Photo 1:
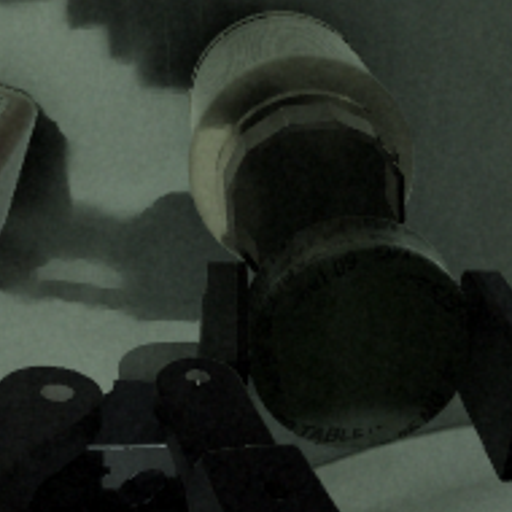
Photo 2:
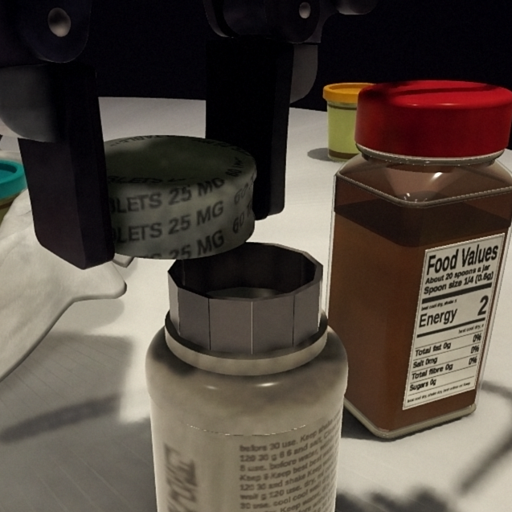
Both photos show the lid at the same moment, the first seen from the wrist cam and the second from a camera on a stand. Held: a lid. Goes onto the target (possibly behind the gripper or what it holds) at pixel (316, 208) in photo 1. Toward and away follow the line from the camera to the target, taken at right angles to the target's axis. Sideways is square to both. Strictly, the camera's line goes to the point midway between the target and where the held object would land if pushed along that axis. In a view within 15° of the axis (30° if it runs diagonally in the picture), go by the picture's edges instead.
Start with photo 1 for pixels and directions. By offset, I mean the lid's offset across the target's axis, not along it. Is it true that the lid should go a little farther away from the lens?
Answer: No

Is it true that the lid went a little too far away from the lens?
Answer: Yes

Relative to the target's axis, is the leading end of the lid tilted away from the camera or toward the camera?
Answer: Away

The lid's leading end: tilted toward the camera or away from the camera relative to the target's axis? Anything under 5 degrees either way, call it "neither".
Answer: neither

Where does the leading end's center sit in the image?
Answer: (351, 318)

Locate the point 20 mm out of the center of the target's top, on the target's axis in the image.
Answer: (332, 253)

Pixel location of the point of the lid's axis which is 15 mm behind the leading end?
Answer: (364, 354)

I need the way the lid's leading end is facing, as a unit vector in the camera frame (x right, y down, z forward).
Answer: [0.03, -0.15, 0.99]

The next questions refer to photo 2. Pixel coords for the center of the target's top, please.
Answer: (245, 267)

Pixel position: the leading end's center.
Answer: (167, 222)

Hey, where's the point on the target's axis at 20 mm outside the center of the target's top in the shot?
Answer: (245, 176)

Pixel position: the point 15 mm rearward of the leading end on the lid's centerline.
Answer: (166, 157)

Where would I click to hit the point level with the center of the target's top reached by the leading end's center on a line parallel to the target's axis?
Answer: (168, 252)

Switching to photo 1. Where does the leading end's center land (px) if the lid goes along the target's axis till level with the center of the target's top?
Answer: (345, 300)
